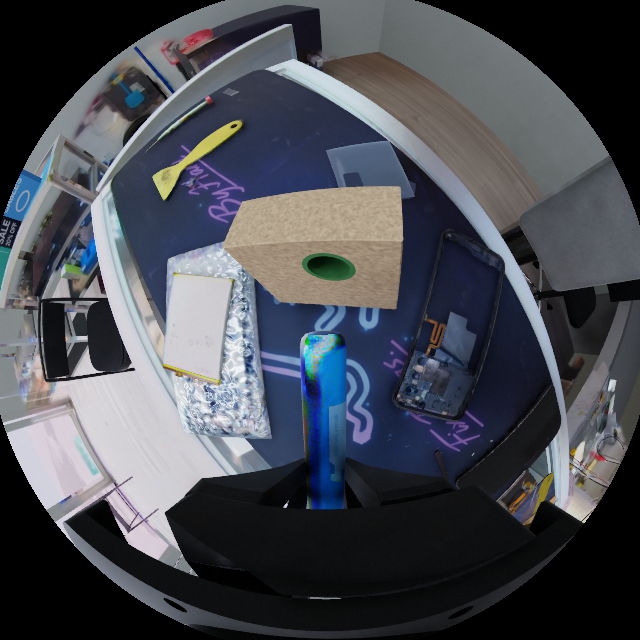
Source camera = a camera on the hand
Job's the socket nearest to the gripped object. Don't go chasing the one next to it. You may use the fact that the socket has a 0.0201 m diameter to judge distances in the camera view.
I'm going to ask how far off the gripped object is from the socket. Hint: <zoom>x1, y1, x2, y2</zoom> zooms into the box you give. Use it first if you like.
<zoom>160, 230, 500, 570</zoom>
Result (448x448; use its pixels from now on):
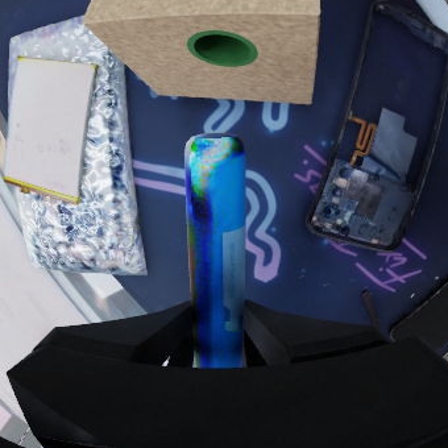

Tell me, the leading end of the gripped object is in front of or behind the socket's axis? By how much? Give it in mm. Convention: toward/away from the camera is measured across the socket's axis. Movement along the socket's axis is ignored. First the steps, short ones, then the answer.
Leading end at [214, 133], socket at [222, 50]
Gap along the axis ≈ 29.8 mm
Pushed straight in, it lands at [228, 51]
Its miss has a component of 0.3 px toward the viewer
Scale that way ≈ 1.39 px/mm
Offset = 0.3 / 1.39 = 0.2 mm
So: in front, 0.2 mm

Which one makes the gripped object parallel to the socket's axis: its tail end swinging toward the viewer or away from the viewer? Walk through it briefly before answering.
If it were straight, the gripped object would be seen about 76° from end-on
It's seen about 94° from end-on
Its tail end leans 94 - 76 = 18° away from the viewer, so its leading end points toward the viewer
So: toward

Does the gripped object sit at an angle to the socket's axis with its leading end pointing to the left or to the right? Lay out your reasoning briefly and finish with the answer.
Leading end at [214, 133]
50 mm back along its center line: [216, 275]
If it were straight, that would be at [187, 290]
The difference has a component of 28.1 px to the right
At about 3.07 px/mm, that's 28.1 / 3.07 = 9.2 mm
Its tail end leans asin(9.2 / 50) = 11° that way, so its leading end points to the left
So: left

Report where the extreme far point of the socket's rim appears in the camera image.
[220, 63]

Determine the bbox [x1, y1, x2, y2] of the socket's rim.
[194, 34, 250, 63]

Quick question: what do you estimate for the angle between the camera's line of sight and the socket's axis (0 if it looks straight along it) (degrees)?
61°

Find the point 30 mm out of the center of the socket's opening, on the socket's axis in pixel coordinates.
[207, 133]

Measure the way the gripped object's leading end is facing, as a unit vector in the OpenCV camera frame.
[-0.02, -1.00, -0.02]

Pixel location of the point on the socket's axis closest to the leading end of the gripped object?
[208, 132]

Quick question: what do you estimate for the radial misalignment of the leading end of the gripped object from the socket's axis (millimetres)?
2.1 mm
